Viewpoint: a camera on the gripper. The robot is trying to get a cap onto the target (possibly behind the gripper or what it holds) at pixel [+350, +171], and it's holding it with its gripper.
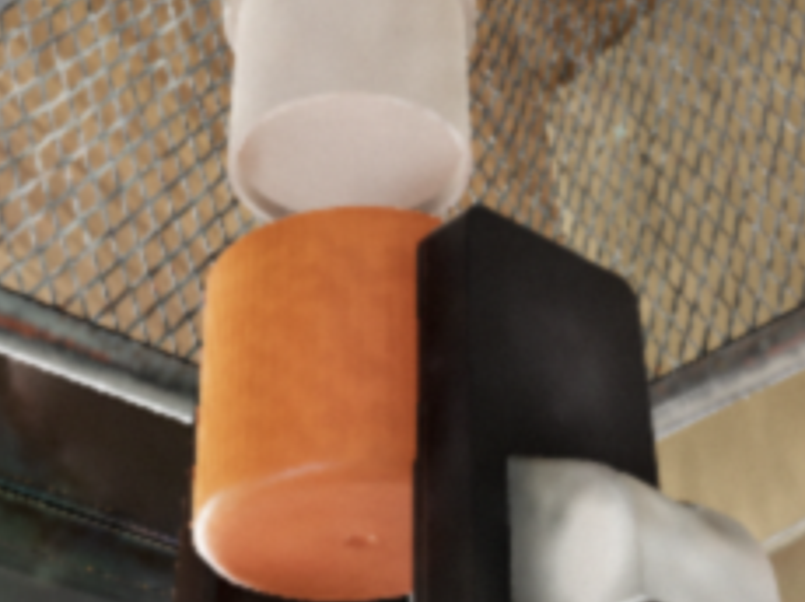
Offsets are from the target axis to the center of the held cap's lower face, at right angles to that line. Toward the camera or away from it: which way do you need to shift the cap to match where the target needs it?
Toward

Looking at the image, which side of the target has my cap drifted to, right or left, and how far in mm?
Right, 0.8 mm

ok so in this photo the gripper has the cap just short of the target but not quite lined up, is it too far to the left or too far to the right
too far to the right

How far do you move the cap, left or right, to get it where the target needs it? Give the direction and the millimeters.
0.8 mm left
